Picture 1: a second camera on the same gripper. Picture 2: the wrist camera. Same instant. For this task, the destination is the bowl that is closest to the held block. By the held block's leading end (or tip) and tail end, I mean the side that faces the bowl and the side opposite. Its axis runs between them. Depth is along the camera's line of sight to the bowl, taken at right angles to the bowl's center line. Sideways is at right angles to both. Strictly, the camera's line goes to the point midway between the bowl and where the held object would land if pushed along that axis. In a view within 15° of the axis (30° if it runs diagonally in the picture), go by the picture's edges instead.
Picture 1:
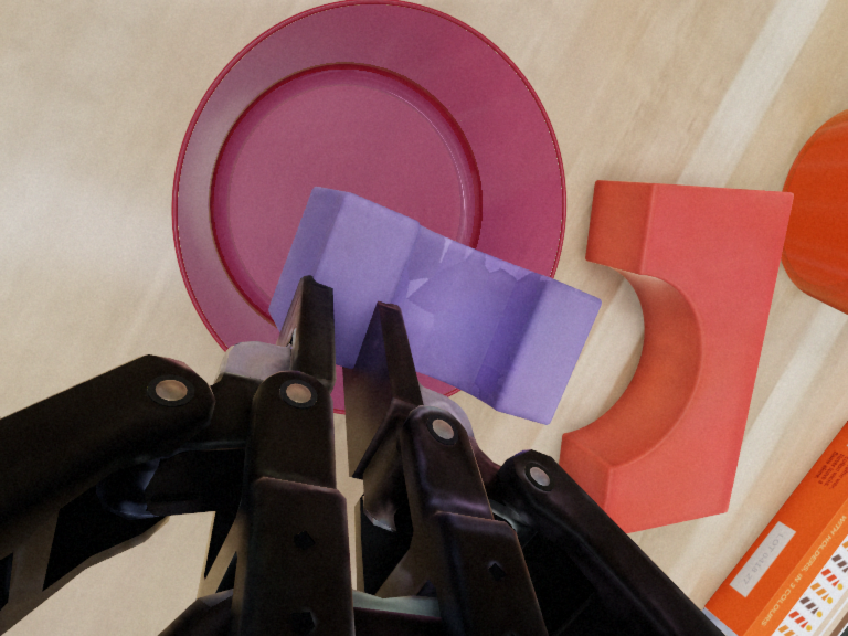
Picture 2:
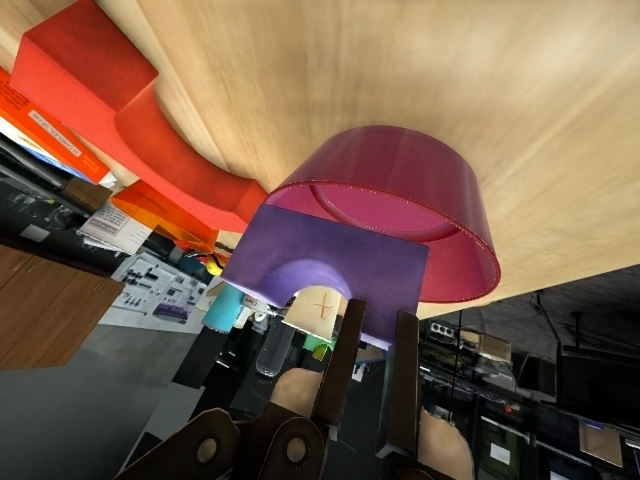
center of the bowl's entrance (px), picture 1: [393, 225]
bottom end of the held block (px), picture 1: [408, 292]
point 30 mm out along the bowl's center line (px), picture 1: [433, 238]
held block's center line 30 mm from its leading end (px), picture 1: [447, 315]
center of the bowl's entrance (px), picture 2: [362, 258]
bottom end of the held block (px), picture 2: [339, 240]
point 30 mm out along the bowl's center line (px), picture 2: [343, 312]
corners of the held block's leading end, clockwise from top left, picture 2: [260, 201], [431, 244], [410, 275], [282, 237]
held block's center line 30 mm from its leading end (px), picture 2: [317, 298]
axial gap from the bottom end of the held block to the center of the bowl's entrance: 1 mm
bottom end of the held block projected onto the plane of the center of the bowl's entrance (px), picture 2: [340, 238]
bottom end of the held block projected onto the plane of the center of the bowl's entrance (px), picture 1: [407, 291]
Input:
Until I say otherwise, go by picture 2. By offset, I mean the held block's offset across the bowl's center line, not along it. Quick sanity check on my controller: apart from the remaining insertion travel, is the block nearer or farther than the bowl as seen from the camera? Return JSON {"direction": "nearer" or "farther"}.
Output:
{"direction": "nearer"}
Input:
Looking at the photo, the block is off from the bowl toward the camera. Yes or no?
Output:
Yes
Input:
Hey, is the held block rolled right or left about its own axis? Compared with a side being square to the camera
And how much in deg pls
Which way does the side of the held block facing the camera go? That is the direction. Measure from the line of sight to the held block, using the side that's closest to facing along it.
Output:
left, 12°
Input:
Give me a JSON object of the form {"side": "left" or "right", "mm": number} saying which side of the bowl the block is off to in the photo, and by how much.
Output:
{"side": "left", "mm": 14}
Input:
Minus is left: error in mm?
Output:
-14 mm
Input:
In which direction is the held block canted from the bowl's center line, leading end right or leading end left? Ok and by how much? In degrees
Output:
left, 1°
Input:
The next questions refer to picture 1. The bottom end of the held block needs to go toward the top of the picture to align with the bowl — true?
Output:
yes
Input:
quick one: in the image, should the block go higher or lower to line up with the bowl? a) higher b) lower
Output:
a
